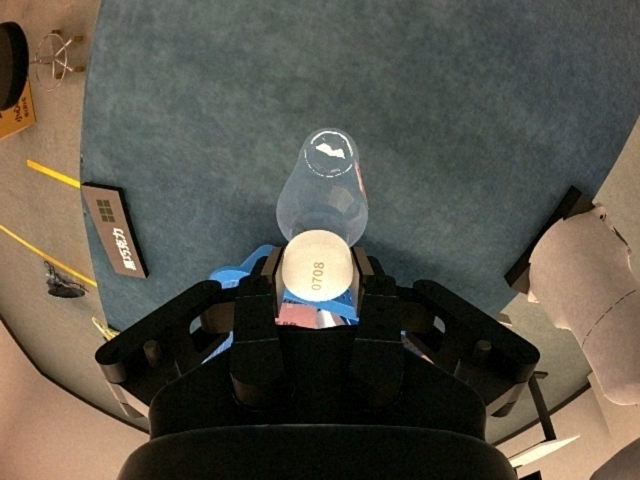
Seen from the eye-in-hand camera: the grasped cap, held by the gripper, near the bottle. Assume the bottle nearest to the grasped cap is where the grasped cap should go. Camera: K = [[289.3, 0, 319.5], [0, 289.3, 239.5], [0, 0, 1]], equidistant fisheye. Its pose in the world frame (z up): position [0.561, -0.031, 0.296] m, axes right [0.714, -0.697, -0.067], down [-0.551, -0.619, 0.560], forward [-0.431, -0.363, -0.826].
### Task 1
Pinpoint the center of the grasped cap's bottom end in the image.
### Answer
[317, 257]
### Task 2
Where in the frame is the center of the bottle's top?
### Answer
[318, 246]
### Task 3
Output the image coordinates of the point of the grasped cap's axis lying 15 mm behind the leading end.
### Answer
[317, 274]
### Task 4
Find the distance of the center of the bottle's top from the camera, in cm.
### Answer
15.7 cm
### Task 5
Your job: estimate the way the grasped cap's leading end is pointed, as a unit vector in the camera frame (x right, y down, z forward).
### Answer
[-0.01, -0.53, 0.85]
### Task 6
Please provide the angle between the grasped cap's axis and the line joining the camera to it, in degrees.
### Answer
35°
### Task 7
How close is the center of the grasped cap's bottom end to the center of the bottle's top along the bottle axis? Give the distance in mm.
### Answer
4 mm
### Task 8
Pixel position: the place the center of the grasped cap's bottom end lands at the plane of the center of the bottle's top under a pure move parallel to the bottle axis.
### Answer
[318, 252]
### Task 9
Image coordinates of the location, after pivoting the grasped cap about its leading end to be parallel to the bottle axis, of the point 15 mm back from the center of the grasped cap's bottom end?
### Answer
[315, 275]
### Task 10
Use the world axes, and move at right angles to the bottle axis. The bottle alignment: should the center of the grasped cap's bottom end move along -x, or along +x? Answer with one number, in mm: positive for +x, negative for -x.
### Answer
3
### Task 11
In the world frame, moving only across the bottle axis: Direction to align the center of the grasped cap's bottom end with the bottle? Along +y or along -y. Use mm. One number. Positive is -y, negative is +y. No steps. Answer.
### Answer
-3
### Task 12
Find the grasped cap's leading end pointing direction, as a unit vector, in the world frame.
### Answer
[-0.08, 0.03, -1.00]
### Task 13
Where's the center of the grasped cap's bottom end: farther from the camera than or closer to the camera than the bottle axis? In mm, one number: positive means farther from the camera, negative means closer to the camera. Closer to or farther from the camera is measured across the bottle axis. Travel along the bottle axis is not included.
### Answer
5
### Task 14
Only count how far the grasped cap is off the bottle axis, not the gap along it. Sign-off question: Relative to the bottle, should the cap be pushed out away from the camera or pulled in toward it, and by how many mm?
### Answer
In toward the camera, 5 mm
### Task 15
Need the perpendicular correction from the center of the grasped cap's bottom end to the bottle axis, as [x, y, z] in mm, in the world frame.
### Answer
[3.2, 3.3, 0.0]
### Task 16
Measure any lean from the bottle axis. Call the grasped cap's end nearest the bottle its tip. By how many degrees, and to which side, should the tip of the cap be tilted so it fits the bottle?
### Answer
4° to the right
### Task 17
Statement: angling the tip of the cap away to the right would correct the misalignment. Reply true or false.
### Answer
true
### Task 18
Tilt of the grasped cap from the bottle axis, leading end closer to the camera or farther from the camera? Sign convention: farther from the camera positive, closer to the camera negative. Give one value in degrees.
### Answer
3
